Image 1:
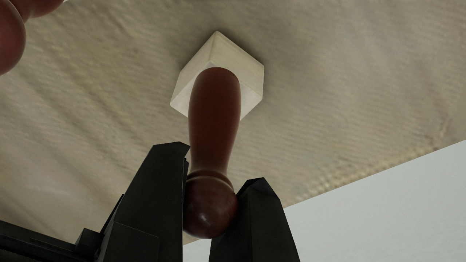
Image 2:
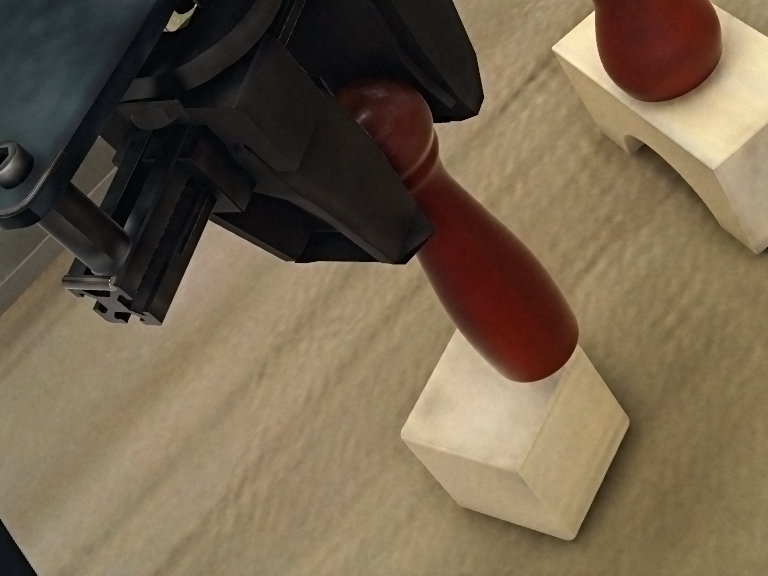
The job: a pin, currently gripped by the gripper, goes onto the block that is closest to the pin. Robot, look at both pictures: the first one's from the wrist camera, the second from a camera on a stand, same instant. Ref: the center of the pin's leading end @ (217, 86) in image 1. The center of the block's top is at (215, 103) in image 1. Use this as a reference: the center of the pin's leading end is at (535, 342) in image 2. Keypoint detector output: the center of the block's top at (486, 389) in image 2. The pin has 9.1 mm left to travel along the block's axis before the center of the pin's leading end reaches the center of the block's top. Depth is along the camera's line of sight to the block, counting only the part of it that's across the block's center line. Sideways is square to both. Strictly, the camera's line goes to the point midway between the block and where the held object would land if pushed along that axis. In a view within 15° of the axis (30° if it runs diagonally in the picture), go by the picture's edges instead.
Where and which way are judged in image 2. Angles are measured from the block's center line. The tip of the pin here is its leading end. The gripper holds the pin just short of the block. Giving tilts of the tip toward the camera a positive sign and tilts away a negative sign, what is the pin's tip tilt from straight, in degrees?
-2°
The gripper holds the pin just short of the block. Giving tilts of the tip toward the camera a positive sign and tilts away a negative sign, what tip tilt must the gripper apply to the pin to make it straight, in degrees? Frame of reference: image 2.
+2°
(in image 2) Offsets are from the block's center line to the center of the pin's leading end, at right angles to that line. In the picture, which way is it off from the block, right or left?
right
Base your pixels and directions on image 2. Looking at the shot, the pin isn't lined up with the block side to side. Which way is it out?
Right
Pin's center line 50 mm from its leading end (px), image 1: (208, 174)
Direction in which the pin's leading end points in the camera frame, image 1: [0.03, -0.61, 0.79]
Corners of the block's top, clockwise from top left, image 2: (459, 315), (579, 341), (515, 470), (395, 435)
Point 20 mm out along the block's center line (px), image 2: (439, 334)
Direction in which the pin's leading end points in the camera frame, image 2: [0.47, 0.54, 0.70]
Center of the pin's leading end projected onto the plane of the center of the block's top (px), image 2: (554, 368)
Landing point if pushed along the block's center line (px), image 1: (218, 74)
